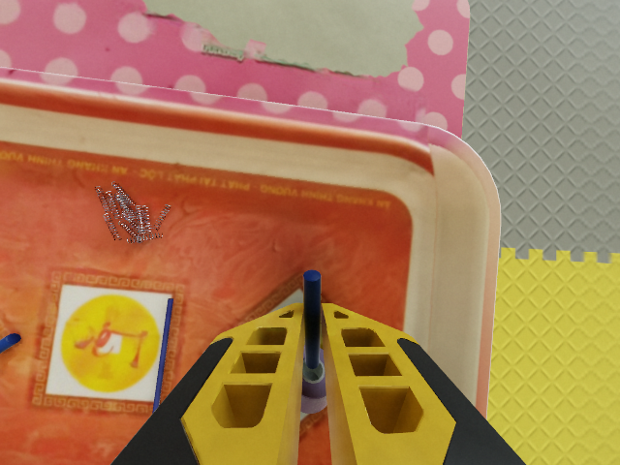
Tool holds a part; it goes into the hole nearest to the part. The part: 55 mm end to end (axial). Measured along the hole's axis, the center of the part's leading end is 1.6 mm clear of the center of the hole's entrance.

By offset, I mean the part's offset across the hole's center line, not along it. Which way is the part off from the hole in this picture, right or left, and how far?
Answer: Left, 1 mm

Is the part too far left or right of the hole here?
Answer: left

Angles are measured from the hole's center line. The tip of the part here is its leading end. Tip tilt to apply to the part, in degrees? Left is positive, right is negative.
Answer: +7.4°

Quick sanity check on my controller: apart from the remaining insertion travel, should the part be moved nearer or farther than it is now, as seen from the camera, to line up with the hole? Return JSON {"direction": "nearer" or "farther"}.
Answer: {"direction": "nearer"}

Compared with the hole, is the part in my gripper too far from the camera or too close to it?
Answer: It's too far from the camera.
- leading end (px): (312, 362)
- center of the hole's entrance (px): (312, 369)
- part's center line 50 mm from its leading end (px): (312, 284)
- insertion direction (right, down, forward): [-0.12, 0.87, 0.48]
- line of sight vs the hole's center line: 29.3°
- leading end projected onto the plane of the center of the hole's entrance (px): (312, 364)
